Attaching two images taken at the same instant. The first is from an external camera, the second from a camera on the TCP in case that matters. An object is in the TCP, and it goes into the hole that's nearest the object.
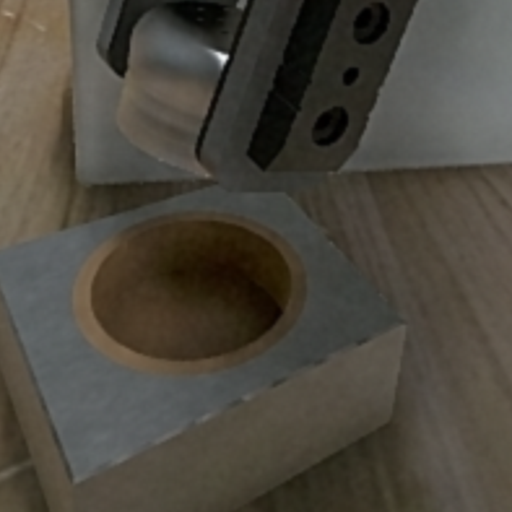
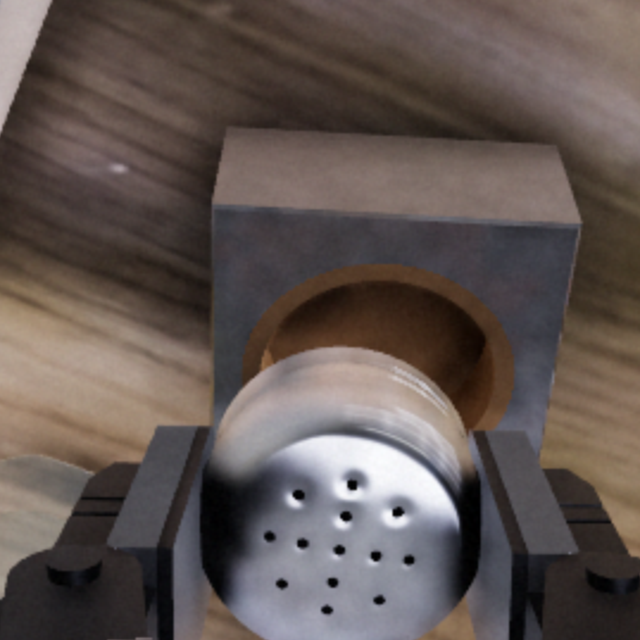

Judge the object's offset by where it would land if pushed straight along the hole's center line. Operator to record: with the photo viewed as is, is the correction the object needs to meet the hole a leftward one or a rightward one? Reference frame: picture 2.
Rightward

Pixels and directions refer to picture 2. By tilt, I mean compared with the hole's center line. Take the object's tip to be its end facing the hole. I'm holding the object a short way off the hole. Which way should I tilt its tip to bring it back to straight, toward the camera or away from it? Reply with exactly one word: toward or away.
toward

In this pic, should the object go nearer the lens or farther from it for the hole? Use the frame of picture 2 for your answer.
Farther
